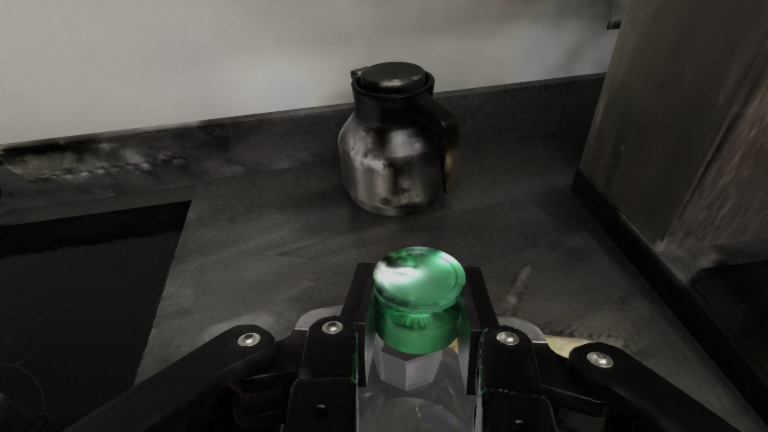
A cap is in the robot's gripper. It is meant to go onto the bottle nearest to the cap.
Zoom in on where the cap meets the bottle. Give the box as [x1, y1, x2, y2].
[330, 220, 480, 370]
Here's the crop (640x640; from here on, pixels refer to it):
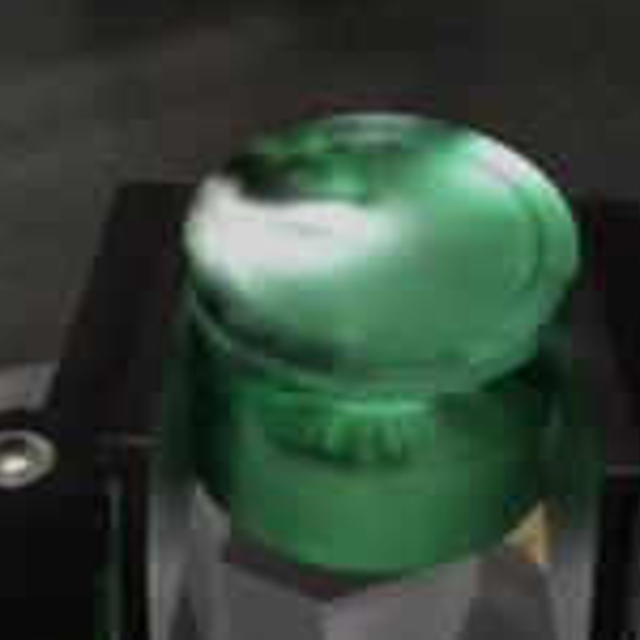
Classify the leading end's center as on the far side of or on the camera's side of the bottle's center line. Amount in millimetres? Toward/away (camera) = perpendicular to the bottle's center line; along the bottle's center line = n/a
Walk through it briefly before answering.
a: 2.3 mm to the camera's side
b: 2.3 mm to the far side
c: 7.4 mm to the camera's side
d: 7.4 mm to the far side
Leading end at (371, 420), bottle at (327, 479)
Gap along the axis ≈ 4.9 mm
Pushed straight on, it lands at (370, 457)
Its miss has a component of 23.4 px away from the camera
Scale that way ≈ 10.32 px/mm
Offset = 23.4 / 10.32 = 2.3 mm
Final answer: b
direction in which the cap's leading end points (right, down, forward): [0.02, 0.84, 0.54]
